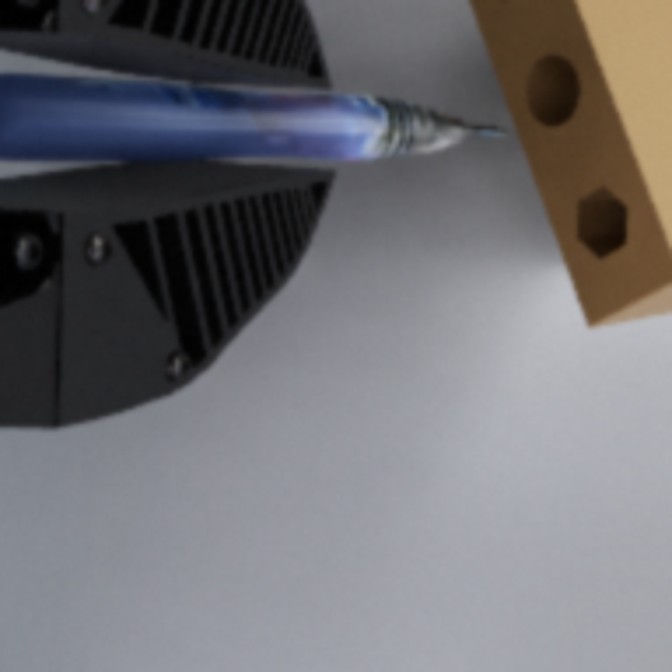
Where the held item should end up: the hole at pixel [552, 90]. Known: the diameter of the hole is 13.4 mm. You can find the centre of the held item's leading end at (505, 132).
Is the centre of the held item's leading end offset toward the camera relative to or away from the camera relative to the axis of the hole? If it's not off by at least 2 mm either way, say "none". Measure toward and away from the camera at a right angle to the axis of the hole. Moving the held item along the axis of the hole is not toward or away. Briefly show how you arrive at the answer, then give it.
Leading end at (505, 132), hole at (552, 90)
Gap along the axis ≈ 1.9 mm
Pushed straight in, it lands at (512, 132)
Its miss has a component of 38.5 px away from the camera
Scale that way ≈ 3.88 px/mm
Offset = 38.5 / 3.88 = 9.9 mm
Answer: away
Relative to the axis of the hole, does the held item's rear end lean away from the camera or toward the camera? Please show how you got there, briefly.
Leading end at (505, 132)
50 mm back along its center line: (249, 124)
If it were straight, that would be at (272, 128)
The difference has a component of 25.2 px away from the camera
At about 3.88 px/mm, that's 25.2 / 3.88 = 6.5 mm
Its rear end leans asin(6.5 / 50) = 7° that way, so its leading end points toward the camera
Answer: away
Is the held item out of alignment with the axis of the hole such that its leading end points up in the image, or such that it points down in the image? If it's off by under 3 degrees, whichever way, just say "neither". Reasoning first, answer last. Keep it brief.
Leading end at (505, 132)
50 mm back along its center line: (249, 124)
If it were straight, that would be at (272, 128)
The difference has a component of 2.3 px up in the image
At about 6.4 px/mm, that's 2.3 / 6.4 = 0.4 mm
Its rear end leans asin(0.4 / 50) = 0° that way
Answer: neither
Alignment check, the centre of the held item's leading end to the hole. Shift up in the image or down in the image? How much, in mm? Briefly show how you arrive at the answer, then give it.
Leading end at (505, 132), hole at (552, 90)
Gap along the axis ≈ 1.9 mm
Pushed straight in, it lands at (512, 132)
Its miss has a component of 43.3 px down in the image
Scale that way ≈ 5.3 px/mm
Offset = 43.3 / 5.3 = 8.2 mm
Answer: 8.2 mm up
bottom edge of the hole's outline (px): (551, 127)
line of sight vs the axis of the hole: 43 degrees
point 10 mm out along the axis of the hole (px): (514, 88)
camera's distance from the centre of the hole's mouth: 22.3 cm
